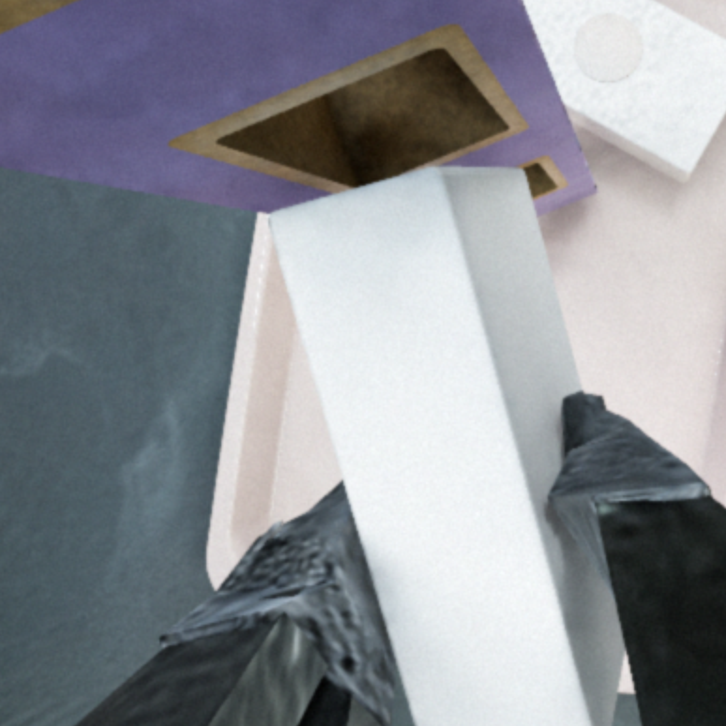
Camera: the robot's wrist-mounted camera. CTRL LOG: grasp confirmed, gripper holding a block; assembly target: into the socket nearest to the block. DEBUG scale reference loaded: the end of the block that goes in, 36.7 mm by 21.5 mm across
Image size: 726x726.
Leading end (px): [414, 186]
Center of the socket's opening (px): [392, 134]
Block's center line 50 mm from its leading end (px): [512, 540]
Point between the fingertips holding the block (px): [482, 441]
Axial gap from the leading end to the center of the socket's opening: 5.5 mm
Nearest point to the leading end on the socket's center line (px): [408, 175]
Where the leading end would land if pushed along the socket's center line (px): [399, 147]

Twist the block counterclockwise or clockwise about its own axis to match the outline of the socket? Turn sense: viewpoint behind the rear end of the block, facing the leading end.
Clockwise

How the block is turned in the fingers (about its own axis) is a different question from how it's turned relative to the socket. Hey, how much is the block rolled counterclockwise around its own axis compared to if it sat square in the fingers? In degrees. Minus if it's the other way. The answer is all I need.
9

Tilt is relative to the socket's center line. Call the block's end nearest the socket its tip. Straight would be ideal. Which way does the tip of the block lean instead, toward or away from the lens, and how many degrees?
Toward the lens, 8°

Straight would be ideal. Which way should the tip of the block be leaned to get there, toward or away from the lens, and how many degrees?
Away from the lens, 8°

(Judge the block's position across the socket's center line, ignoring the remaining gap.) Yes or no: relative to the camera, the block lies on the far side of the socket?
Yes
